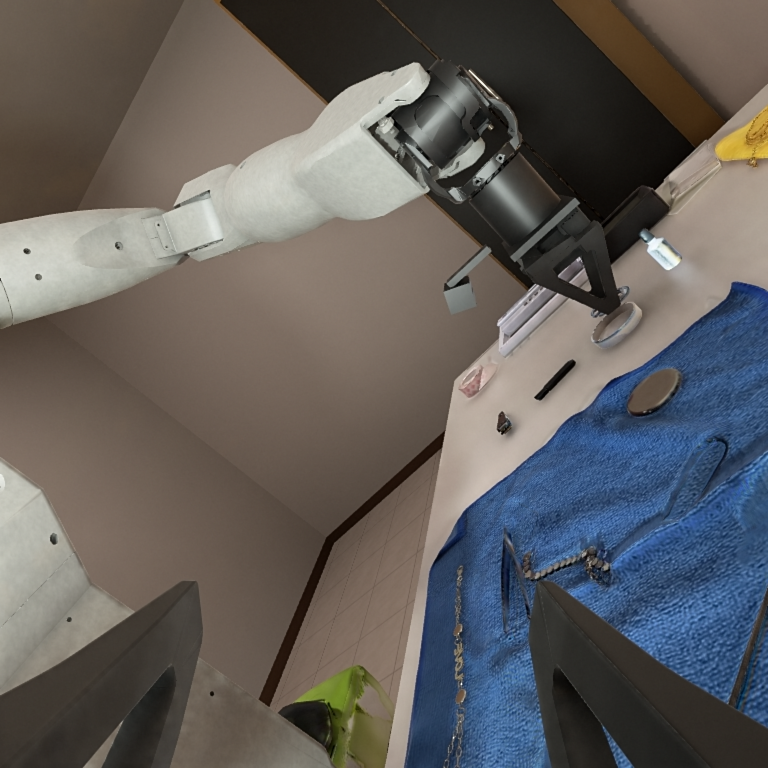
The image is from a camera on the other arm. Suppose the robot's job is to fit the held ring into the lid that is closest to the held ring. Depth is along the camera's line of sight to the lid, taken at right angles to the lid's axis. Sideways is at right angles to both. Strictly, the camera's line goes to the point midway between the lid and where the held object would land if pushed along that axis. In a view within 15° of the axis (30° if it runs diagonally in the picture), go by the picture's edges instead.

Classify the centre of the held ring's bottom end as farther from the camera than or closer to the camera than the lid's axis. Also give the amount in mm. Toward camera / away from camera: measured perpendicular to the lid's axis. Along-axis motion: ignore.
Unclear from this view: somewhere between 7.0 mm farther and 18.0 mm farther. A closer look or another angle would help.
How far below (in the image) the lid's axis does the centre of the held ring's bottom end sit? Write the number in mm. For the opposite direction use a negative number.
-10.7
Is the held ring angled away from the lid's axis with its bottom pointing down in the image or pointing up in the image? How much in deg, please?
4° down
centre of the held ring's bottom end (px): (611, 303)
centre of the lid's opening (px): (612, 322)
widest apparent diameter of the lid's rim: 53 px
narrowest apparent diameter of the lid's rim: 18 px
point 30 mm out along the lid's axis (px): (588, 299)
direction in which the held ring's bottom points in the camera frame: [0.71, 0.69, 0.16]
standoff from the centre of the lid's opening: 8.6 mm
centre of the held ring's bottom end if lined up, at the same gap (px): (605, 315)
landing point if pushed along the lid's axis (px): (617, 309)
